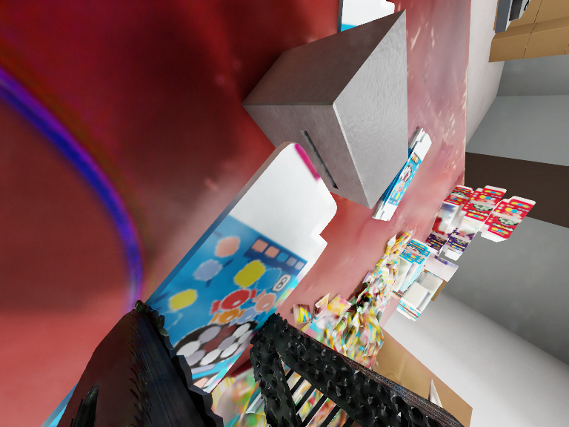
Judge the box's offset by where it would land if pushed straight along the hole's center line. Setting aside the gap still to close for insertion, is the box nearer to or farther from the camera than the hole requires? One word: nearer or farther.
nearer
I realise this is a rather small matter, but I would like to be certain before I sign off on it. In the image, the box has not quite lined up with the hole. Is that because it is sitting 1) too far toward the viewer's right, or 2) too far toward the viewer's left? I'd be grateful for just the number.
1
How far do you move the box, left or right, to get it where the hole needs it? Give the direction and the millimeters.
3.1 mm left
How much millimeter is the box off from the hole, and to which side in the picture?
3.1 mm to the right
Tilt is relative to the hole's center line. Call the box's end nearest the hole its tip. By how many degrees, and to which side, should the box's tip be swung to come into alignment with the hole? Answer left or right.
2 degrees, left
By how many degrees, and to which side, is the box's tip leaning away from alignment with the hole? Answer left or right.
2 degrees, right
